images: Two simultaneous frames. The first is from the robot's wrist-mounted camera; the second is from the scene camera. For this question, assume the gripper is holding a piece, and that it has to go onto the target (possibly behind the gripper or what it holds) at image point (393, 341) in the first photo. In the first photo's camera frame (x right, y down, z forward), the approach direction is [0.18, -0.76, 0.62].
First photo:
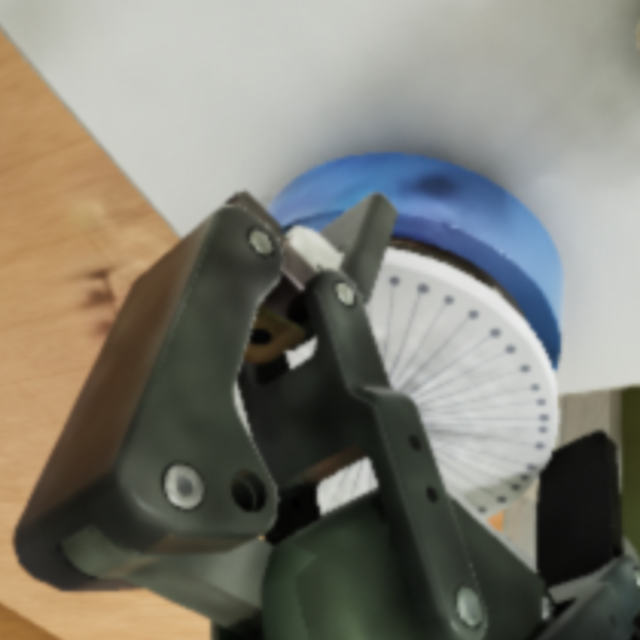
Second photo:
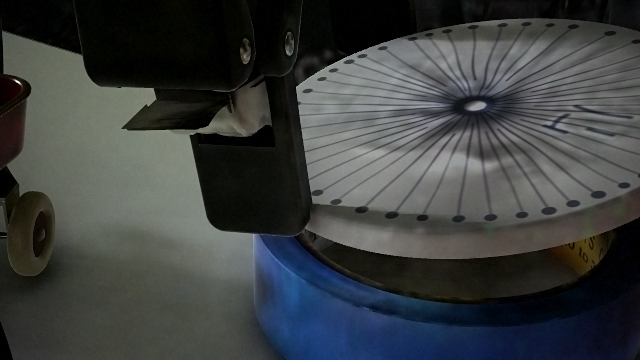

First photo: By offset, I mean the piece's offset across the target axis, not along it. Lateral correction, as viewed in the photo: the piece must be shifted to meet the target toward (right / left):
Right
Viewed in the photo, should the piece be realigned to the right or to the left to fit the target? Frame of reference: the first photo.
Right
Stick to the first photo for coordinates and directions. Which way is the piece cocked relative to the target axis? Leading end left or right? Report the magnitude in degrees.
left, 2 degrees
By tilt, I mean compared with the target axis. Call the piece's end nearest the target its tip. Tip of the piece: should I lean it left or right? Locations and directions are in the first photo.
Right.
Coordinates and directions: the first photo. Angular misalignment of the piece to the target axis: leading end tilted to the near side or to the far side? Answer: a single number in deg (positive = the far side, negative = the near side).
11
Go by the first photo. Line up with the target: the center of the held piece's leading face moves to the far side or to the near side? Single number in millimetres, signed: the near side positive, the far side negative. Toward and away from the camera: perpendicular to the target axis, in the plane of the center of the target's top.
5.2
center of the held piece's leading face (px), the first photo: (371, 402)
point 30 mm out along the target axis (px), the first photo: (372, 422)
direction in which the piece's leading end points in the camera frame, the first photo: [0.11, -0.64, 0.76]
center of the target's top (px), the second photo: (453, 211)
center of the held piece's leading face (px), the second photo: (483, 136)
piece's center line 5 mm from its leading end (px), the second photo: (481, 117)
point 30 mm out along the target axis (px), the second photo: (463, 95)
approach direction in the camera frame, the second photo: [-0.02, 0.89, 0.46]
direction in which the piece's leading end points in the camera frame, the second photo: [0.17, 0.86, 0.48]
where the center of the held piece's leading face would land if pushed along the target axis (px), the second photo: (476, 211)
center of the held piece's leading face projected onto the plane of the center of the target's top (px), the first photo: (384, 350)
